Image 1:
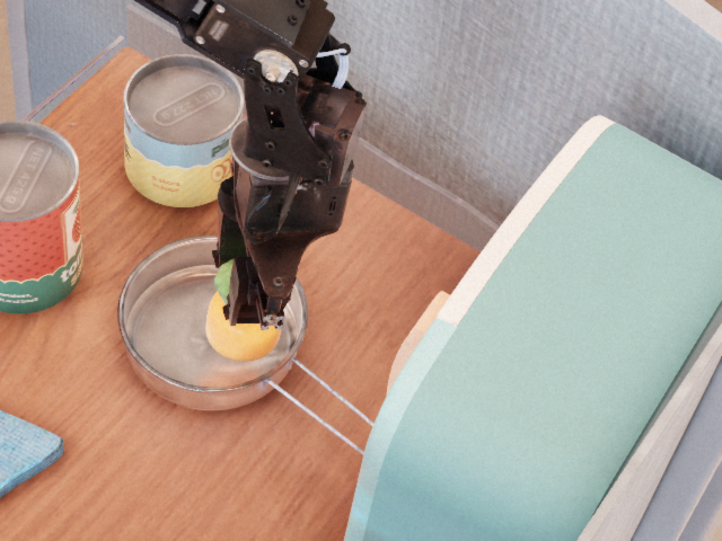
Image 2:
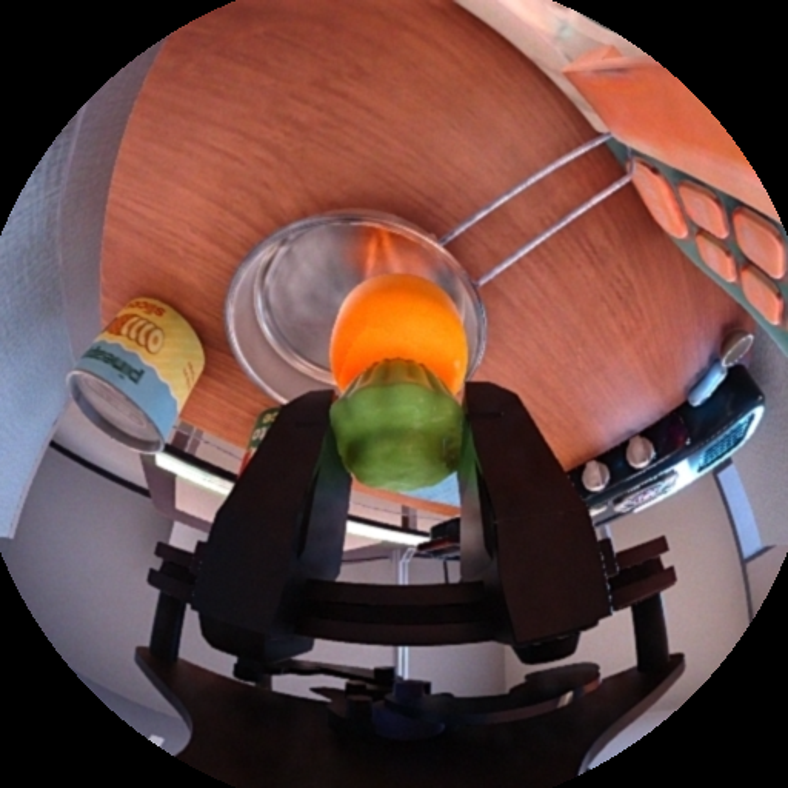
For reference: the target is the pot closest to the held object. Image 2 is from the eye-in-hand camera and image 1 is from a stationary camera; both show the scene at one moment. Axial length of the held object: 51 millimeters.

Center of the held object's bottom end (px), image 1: [243, 331]
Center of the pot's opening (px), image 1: [213, 310]
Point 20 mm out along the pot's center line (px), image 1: [214, 287]
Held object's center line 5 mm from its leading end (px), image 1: [243, 325]
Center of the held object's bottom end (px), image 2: [399, 327]
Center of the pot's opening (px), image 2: [350, 349]
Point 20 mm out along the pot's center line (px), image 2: [343, 390]
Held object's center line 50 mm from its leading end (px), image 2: [396, 472]
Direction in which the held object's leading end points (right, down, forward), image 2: [0.02, -0.72, 0.69]
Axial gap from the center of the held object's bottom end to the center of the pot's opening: 5.8 mm
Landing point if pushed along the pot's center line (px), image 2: [399, 317]
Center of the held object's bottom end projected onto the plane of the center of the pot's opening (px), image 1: [242, 337]
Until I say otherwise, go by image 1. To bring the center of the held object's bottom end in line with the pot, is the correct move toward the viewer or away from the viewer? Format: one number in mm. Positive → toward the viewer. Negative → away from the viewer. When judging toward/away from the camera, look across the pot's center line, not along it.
-16.0
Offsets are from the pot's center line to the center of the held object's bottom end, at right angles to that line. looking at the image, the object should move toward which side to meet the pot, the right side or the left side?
the left side
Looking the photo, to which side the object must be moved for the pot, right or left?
Left
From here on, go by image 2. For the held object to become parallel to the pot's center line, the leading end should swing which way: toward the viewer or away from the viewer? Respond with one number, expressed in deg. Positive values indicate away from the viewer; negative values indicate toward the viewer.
-2
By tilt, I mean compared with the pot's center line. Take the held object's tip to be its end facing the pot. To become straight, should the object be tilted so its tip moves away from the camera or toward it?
It should be tilted so its tip moves toward the camera.
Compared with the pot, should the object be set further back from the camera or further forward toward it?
Further back
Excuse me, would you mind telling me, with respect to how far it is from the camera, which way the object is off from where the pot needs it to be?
Too near the camera
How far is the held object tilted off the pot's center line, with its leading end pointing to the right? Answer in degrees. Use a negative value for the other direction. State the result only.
+1
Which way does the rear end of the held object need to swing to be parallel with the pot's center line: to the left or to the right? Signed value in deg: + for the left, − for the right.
-1
